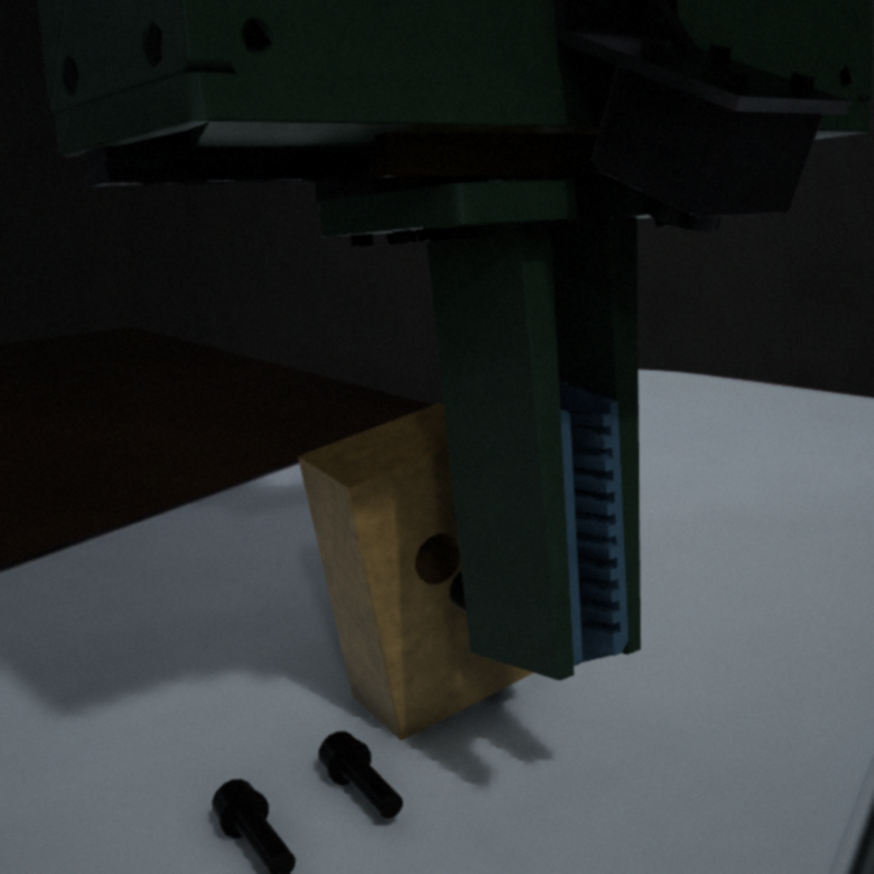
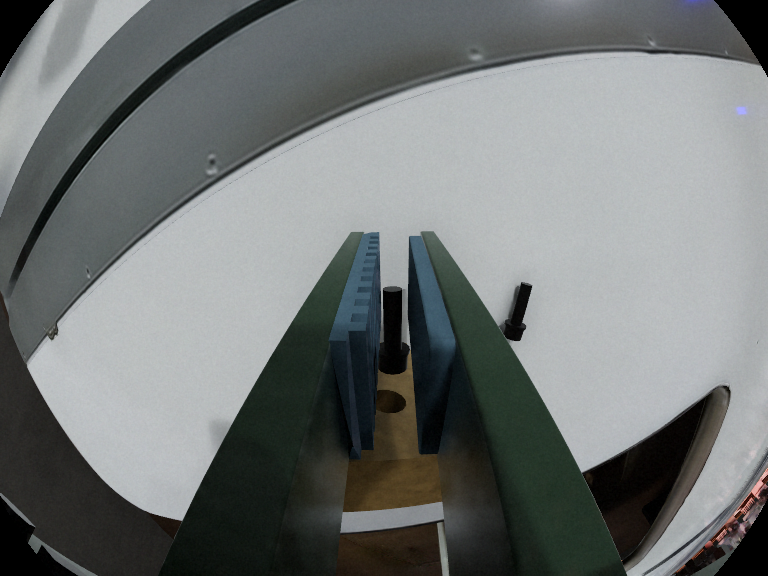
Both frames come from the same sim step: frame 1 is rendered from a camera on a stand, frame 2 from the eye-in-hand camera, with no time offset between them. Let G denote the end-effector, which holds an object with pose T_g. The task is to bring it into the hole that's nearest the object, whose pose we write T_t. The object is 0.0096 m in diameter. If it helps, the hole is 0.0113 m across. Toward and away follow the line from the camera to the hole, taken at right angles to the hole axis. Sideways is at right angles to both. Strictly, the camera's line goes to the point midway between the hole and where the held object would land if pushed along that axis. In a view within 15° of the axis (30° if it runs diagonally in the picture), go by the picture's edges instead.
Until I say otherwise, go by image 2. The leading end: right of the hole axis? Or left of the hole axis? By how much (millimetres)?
0.3 mm left
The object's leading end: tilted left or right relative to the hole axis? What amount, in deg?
8.9 degrees right
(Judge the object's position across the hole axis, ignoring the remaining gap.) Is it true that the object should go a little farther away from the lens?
No
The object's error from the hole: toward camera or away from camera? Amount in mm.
Away from camera, 2.5 mm.
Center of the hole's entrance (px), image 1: [438, 558]
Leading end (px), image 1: [465, 587]
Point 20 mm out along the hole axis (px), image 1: [491, 592]
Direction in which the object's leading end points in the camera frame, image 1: [-0.64, -0.23, 0.73]
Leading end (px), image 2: [392, 366]
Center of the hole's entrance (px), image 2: [387, 400]
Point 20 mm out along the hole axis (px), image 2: [398, 341]
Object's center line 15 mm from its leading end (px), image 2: [392, 318]
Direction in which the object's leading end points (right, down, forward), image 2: [0.01, 0.96, 0.28]
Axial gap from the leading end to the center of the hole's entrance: 10.4 mm
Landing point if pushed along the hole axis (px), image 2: [387, 395]
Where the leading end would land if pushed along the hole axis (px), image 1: [438, 570]
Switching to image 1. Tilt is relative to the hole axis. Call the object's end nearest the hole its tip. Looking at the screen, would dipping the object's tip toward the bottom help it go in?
No
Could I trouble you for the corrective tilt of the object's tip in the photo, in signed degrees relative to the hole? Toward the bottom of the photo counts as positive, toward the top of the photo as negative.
-5.4°
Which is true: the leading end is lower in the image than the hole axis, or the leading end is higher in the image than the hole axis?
Lower
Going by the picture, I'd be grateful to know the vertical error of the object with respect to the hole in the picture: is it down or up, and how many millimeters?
Down, 2.0 mm
